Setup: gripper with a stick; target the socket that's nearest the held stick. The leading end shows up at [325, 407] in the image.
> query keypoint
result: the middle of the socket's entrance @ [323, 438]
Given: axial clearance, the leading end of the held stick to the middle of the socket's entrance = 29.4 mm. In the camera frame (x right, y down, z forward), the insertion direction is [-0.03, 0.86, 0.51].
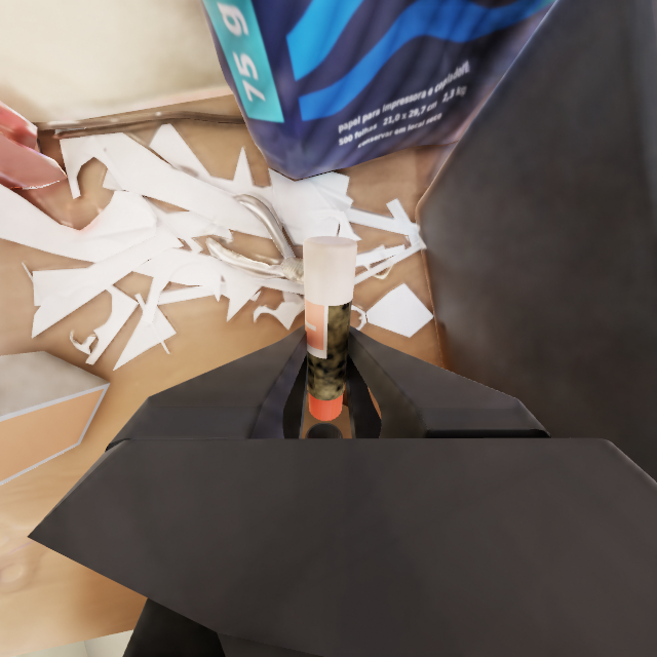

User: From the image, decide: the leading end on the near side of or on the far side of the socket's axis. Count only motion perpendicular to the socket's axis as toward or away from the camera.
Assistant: Near side
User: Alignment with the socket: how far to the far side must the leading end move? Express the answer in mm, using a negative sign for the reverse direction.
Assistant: 2.3
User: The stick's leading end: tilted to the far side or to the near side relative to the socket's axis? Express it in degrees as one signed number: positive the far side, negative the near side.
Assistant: 0
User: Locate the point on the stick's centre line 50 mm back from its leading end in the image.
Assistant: [327, 323]
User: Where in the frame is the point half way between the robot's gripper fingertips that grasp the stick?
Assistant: [326, 336]
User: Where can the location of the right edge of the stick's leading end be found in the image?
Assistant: [341, 408]
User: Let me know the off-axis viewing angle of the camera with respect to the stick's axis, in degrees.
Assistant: 40°
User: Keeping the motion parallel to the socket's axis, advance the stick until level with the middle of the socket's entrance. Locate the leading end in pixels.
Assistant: [324, 442]
